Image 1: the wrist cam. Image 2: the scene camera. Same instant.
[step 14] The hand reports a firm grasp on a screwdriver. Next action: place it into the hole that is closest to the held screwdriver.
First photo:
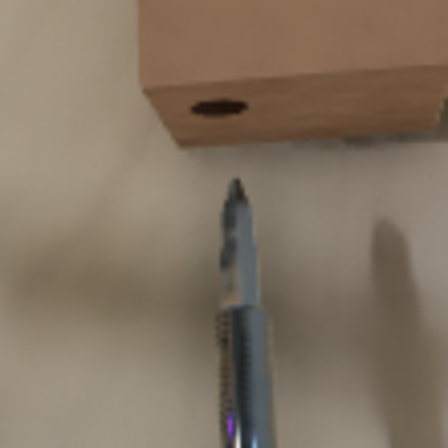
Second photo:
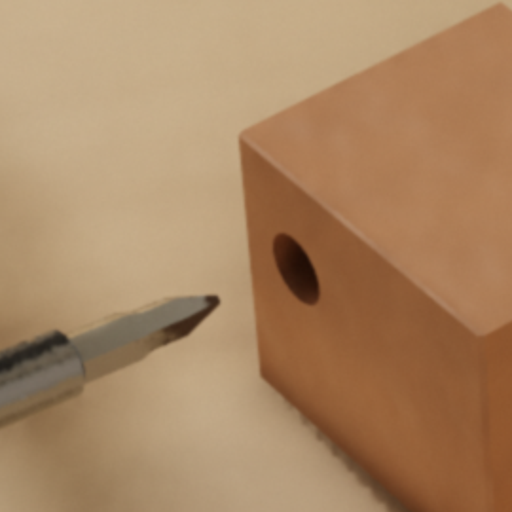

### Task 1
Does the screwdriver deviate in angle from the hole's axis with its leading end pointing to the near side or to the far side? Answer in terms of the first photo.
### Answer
far side
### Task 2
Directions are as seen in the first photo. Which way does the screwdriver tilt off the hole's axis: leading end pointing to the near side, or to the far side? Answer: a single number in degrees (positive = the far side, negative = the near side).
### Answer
5
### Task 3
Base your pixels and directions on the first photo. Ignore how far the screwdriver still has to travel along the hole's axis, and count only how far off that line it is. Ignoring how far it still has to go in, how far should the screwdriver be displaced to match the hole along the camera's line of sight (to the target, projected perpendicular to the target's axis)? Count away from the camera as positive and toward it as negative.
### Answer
+4.4 mm
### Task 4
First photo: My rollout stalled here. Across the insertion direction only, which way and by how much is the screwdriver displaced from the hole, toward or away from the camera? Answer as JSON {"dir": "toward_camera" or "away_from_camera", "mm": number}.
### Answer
{"dir": "toward_camera", "mm": 4.4}
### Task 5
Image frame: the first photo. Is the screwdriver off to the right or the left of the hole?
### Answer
It's off to the right.
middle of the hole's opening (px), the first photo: (218, 108)
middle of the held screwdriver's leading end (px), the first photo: (235, 179)
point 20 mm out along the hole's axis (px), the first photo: (225, 225)
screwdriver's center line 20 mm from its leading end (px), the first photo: (241, 300)
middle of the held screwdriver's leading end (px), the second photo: (217, 299)
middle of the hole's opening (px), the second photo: (296, 269)
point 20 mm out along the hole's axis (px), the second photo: (163, 337)
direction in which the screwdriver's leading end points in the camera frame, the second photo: [0.81, -0.35, 0.47]
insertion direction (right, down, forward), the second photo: [0.81, -0.42, 0.41]
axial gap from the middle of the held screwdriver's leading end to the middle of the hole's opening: 13.4 mm
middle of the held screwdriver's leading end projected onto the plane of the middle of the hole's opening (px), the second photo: (306, 253)
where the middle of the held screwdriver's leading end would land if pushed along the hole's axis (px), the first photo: (231, 99)
